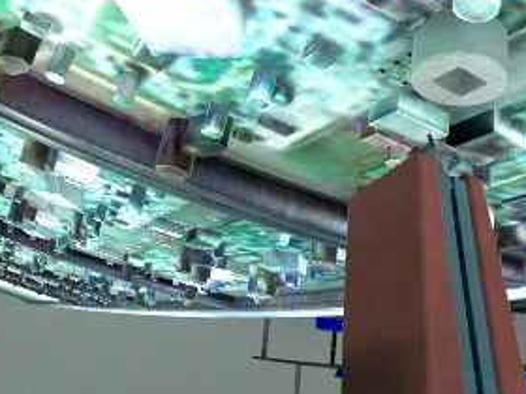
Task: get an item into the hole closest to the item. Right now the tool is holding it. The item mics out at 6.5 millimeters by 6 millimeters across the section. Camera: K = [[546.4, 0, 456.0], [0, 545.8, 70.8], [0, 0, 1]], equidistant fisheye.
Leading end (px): (433, 146)
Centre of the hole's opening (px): (459, 82)
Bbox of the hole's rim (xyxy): [430, 66, 488, 96]
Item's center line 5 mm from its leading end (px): (438, 166)
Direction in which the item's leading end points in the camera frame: [-0.20, -0.65, 0.73]
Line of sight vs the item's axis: 50 degrees
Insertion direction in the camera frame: [0.02, -0.84, 0.54]
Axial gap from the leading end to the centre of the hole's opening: 5.9 mm
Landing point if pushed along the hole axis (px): (434, 119)

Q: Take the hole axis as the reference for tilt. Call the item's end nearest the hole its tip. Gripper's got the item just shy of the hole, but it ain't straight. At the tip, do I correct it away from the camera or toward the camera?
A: Toward

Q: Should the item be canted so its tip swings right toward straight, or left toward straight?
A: Right

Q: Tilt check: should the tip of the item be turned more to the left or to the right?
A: right

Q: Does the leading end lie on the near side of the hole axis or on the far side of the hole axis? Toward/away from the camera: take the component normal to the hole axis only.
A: Far side

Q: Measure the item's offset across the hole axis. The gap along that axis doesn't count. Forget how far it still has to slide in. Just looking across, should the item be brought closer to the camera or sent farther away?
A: closer
